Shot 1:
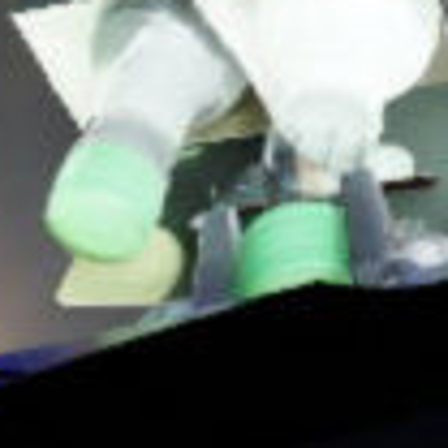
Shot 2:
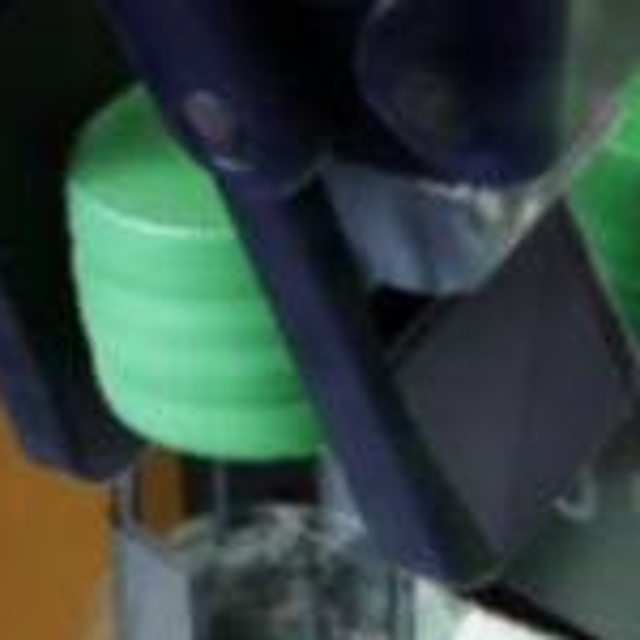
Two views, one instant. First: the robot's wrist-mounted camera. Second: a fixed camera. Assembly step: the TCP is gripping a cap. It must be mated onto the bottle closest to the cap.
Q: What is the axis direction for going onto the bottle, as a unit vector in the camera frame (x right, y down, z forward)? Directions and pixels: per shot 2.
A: [0.06, 0.73, 0.68]

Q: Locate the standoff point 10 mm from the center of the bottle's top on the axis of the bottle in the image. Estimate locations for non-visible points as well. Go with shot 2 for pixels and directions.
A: x=254, y=366

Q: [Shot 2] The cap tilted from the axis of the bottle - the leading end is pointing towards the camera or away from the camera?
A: towards

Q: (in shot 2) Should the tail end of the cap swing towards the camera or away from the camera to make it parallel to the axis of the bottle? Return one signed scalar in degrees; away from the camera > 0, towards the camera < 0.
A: -10.7

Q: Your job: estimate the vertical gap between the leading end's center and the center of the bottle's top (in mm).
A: 9.2 mm

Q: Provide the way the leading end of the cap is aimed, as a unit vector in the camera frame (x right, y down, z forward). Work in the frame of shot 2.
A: [0.17, 0.83, 0.53]

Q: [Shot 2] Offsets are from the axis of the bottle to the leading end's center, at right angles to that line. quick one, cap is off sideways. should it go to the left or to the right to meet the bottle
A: to the left

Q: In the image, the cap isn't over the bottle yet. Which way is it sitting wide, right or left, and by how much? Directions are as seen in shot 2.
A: Right, 2.5 mm

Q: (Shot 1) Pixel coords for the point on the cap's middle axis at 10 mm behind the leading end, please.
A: x=306, y=278

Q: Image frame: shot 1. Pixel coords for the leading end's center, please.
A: x=303, y=242

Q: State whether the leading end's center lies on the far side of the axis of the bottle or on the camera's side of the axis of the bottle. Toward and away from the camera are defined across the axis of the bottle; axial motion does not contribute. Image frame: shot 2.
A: far side

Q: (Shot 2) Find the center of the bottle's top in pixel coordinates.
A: x=260, y=479

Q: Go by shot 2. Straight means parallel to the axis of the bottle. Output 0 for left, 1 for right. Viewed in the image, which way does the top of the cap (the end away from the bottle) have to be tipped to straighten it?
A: 1

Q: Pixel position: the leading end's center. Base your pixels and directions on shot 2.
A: x=291, y=363

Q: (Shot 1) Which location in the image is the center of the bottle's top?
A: x=312, y=202

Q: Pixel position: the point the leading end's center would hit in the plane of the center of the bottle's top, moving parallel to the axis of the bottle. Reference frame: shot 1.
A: x=310, y=211

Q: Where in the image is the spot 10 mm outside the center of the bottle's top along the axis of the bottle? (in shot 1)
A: x=304, y=236

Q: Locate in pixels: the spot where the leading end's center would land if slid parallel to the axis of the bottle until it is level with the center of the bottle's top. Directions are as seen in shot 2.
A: x=296, y=467
